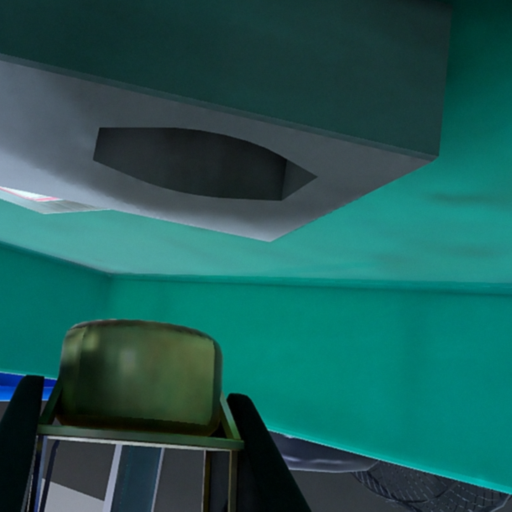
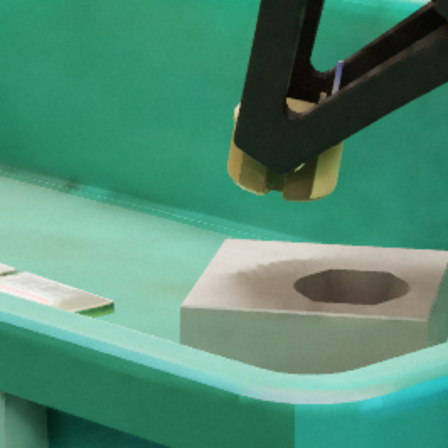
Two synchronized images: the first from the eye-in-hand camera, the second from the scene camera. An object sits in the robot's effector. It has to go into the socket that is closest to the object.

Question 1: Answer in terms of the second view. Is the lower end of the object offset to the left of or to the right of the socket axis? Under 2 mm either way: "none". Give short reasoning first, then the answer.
Leading end at [279, 185], socket at [352, 286]
Gap along the axis ≈ 23.7 mm
Pushed straight in, it lands at [278, 280]
Its miss has a component of 73.9 px left
Scale that way ≈ 4.12 px/mm
Offset = 73.9 / 4.12 = 17.9 mm
Final answer: left
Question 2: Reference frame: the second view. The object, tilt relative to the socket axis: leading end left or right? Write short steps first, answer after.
Leading end at [279, 185]
20 mm back along its center line: [293, 108]
If it were straight, that would be at [281, 104]
The difference has a component of 12.6 px right
At about 4.18 px/mm, that's 12.6 / 4.18 = 3.0 mm
Its tail end leans asin(3.0 / 20) = 9° that way, so its leading end points left
Final answer: left
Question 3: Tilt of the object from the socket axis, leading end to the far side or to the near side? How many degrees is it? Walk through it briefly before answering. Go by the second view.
If it were straight, the object would be seen about 76° from end-on
It's seen about 71° from end-on
Its tail end leans 76 - 71 = 5° to the near side, so its leading end points to the far side
Final answer: far side, 5°
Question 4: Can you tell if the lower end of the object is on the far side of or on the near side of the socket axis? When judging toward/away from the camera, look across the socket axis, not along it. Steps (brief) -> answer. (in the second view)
The second view: leading end at [279, 185], socket at [352, 286]
The first view: leading end at [142, 332], socket at [199, 168]
Let g be the gap along the axis, d the offset away from the second view's camera, and s the offset to the right in the second view
s ≈ -17.9 mm
In the second view it looks 23.9 mm out along the axis: 0.96 g + 0.27 d = 23.9
In the first view it looks -4.6 mm across the axis (right is positive): -1.0 d + 0.03 s = -4.6
Solving: g = 23.8 mm, d = 4.1 mm
Final answer: far side
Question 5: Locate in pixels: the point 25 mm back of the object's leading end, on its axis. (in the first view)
[129, 495]
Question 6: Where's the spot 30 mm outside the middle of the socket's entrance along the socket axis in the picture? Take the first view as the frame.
[163, 378]
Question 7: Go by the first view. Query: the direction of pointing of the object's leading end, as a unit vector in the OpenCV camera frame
[0.07, -0.94, 0.33]
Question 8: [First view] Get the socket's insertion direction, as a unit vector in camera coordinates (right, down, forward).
[0.17, -0.97, 0.19]
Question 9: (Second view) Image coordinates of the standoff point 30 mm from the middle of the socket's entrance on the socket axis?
[354, 166]
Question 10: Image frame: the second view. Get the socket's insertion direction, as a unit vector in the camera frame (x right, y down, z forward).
[-0.01, 0.96, 0.26]
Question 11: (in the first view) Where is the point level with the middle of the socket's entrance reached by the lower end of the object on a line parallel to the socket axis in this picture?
[167, 195]
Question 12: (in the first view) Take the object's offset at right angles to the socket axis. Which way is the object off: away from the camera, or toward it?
away
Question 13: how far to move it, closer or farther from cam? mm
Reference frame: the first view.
closer, 17.9 mm
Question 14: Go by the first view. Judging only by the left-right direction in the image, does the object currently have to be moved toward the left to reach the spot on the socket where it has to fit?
No
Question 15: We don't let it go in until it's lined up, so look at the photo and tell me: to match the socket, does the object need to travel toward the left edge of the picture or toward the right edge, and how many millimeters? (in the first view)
Toward the right edge, 4.2 mm
